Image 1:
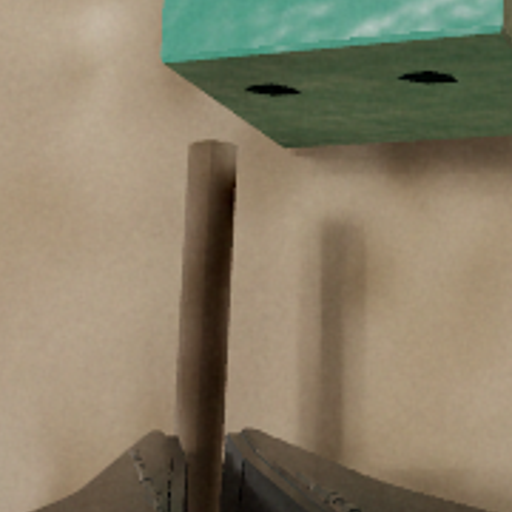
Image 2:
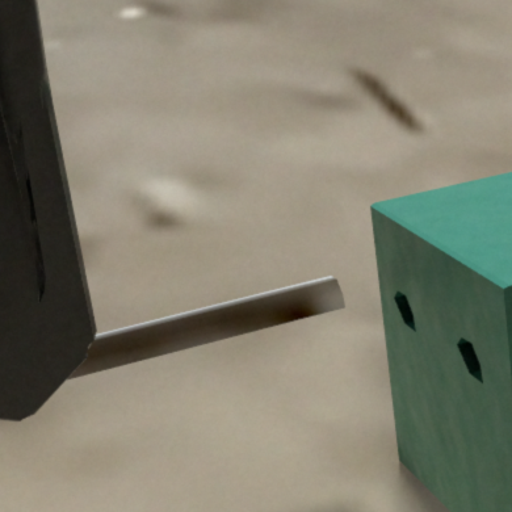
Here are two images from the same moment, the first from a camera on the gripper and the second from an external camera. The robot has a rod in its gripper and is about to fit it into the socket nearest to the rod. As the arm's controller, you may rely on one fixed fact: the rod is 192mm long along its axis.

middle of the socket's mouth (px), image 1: (269, 90)
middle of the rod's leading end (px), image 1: (214, 143)
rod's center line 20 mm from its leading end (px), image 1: (203, 350)
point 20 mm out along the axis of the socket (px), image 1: (260, 294)
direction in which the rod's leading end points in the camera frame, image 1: [0.05, -0.99, 0.10]
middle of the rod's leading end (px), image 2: (337, 291)
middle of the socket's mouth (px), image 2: (404, 308)
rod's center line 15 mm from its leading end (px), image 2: (204, 325)
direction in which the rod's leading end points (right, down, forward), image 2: [0.93, -0.20, 0.30]
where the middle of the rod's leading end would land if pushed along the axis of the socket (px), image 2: (384, 280)
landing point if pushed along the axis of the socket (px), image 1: (217, 88)
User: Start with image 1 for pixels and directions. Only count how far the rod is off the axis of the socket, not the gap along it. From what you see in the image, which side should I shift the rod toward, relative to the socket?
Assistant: The right
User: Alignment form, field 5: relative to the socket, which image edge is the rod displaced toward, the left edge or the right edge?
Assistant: Left edge
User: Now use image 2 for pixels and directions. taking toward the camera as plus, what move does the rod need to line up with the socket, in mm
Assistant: +3.7 mm
